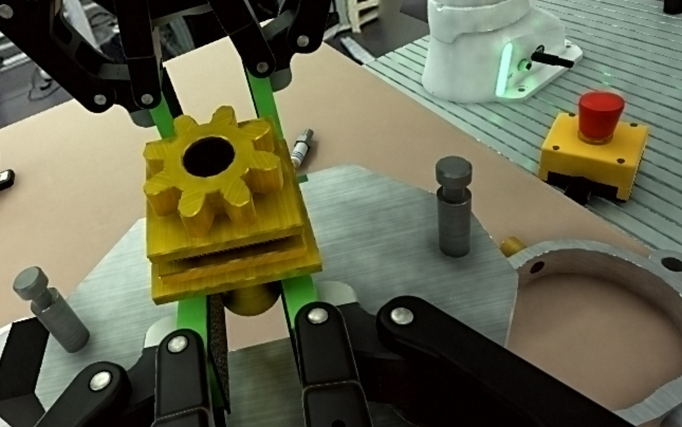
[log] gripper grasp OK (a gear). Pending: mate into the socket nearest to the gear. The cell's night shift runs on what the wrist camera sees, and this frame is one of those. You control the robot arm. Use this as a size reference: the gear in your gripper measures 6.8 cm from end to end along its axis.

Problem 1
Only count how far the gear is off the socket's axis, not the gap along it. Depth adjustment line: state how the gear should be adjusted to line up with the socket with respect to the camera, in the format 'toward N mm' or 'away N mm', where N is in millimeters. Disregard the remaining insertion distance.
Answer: away 3 mm

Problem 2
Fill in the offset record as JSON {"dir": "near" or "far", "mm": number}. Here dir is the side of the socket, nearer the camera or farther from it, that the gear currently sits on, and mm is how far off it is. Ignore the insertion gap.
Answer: {"dir": "near", "mm": 3}

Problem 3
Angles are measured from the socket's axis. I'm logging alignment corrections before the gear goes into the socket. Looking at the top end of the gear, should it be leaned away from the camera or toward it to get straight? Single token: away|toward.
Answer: away

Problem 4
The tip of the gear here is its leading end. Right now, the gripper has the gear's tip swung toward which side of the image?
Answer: Left

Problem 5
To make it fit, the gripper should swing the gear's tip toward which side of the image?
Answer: Right

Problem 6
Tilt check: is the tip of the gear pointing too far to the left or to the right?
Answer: left

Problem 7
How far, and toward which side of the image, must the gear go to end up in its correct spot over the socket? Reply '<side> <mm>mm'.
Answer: right 2mm
